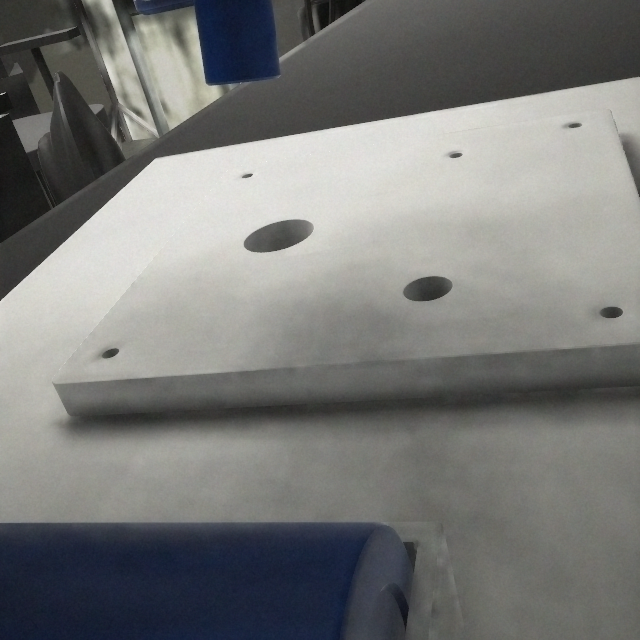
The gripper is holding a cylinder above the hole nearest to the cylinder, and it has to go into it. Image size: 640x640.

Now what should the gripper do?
Swing the cylinder's top 9° left and 10° toward the camera, pivoting on its bottom. Shift the cylinder 2 mm left and 2 mm away from the camera. Then push it straight in.
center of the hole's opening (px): [278, 235]
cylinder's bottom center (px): [243, 81]
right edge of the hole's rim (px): [313, 225]
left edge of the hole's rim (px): [244, 244]
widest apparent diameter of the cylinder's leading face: 75 px
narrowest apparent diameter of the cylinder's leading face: 2 px
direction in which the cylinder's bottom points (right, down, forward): [0.10, 0.94, 0.33]
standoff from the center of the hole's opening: 35 mm
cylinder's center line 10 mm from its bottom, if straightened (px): [229, 32]
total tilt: 13°
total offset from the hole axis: 2 mm
